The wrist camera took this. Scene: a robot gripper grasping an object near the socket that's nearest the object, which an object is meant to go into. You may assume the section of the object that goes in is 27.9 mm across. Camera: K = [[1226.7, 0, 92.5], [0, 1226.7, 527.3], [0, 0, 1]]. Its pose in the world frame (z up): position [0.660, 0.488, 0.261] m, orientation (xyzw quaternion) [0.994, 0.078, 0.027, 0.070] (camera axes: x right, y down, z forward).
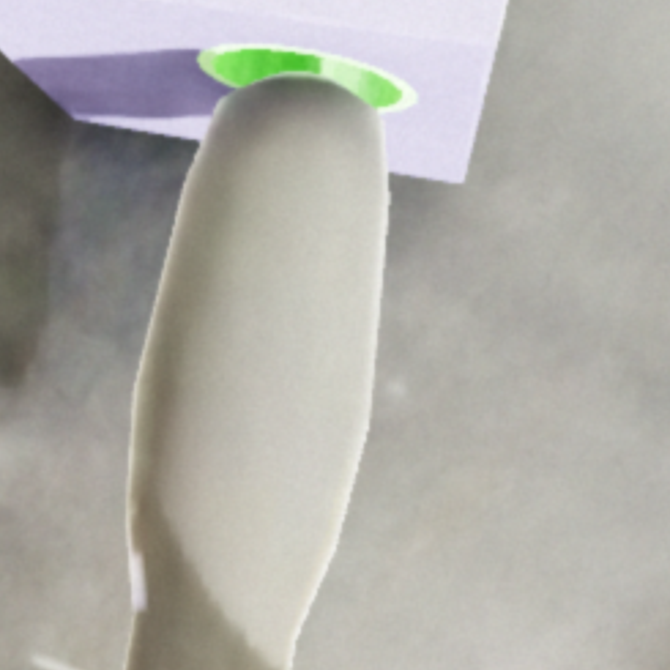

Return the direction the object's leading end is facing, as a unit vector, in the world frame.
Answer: [0.06, 0.97, -0.22]
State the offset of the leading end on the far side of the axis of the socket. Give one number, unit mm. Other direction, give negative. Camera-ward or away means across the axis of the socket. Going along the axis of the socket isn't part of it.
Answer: -1.9
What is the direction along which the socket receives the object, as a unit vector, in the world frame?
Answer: [0.05, 1.00, 0.00]
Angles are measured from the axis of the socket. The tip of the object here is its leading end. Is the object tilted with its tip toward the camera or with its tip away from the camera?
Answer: It's tilted 13° with its tip away from the camera.
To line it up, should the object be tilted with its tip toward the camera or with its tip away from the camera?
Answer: Tilt it 13° with its tip toward the camera.
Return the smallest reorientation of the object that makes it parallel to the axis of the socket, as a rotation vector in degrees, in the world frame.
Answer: [13, -1, 1]
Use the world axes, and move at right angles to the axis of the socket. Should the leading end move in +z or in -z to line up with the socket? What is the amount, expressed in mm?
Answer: 2.0 mm -z
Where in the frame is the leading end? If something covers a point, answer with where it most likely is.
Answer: (306, 93)
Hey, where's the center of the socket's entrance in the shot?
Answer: (305, 80)
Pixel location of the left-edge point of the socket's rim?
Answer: (210, 62)
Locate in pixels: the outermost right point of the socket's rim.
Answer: (402, 99)
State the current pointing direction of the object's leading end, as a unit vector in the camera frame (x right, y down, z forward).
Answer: [0.21, -0.97, 0.10]
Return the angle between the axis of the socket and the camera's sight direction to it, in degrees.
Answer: 76
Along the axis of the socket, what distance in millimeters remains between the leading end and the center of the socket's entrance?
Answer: 2.2 mm
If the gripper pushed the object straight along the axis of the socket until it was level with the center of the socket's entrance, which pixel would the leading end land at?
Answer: (310, 78)
